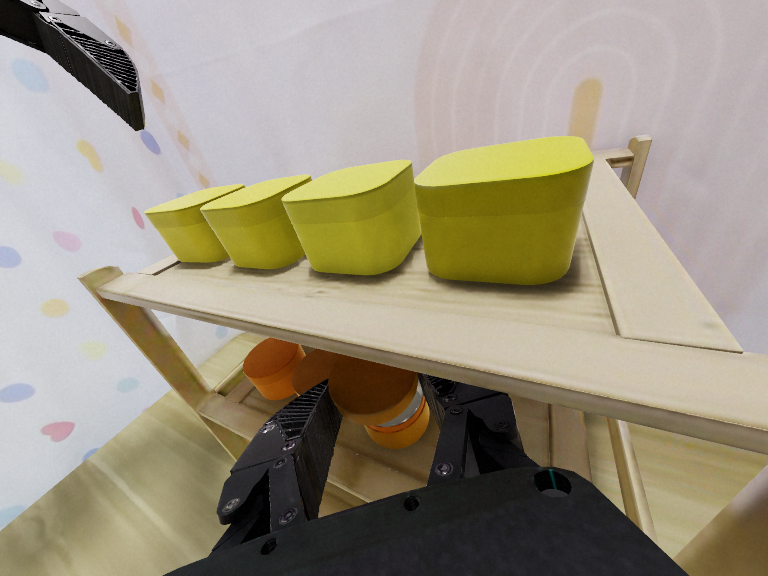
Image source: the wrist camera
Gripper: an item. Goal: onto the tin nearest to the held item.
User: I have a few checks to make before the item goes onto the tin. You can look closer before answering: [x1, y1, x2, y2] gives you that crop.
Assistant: [260, 310, 470, 520]
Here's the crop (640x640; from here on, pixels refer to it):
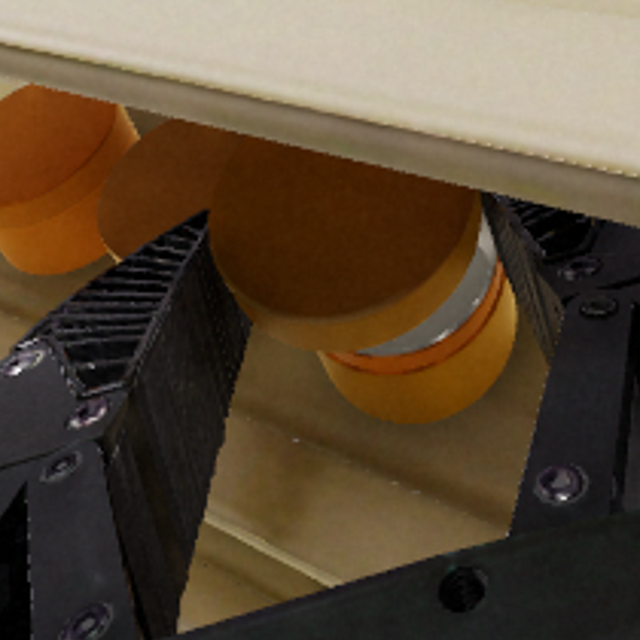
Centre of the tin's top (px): (392, 249)
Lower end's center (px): (351, 219)
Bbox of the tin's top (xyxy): [291, 164, 498, 355]
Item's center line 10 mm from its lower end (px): (339, 189)
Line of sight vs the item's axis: 36°
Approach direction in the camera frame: [0.22, 0.81, 0.55]
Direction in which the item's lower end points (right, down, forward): [0.21, 0.79, 0.58]
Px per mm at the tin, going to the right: 4.3
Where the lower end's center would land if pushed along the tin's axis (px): (386, 311)

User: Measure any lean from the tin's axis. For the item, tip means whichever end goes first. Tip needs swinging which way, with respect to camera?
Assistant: Toward the camera.

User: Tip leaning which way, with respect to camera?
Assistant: Away from the camera.

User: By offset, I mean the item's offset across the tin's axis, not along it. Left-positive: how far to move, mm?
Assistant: -6.2 mm

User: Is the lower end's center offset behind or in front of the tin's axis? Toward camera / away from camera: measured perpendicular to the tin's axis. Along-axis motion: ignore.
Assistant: In front

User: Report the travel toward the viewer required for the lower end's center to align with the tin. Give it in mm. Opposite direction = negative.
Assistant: -13.8
